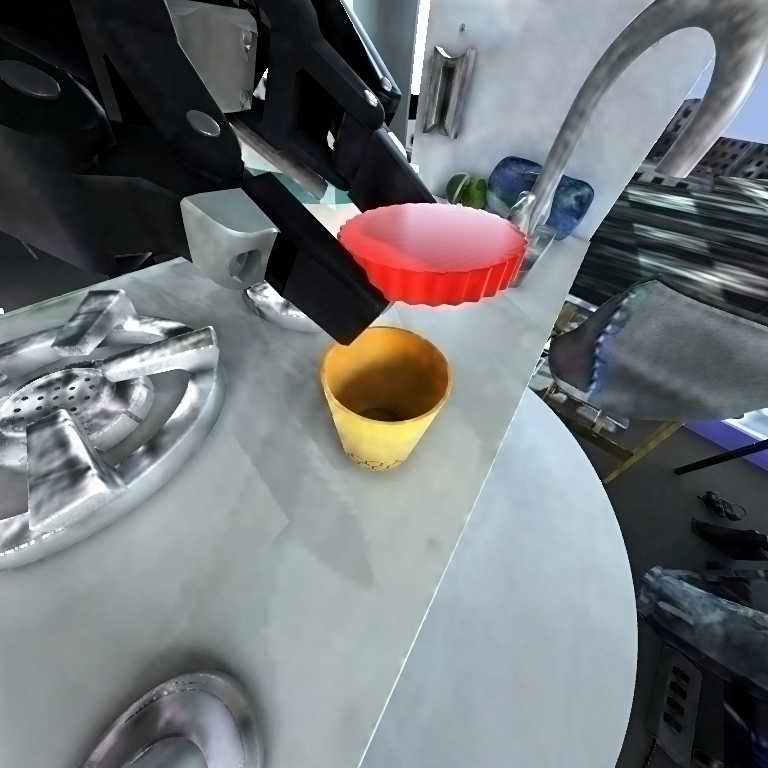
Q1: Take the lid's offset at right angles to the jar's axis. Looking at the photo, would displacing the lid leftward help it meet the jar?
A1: Yes
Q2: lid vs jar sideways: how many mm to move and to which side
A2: 6.3 mm, left
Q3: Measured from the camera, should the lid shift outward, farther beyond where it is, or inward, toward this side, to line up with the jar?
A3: Inward
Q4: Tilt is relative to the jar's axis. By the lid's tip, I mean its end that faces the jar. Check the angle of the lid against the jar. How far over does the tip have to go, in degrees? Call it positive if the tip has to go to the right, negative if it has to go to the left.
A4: -5°
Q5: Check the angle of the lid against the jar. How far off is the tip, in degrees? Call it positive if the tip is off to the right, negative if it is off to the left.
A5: +5°
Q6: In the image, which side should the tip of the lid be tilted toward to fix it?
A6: Left
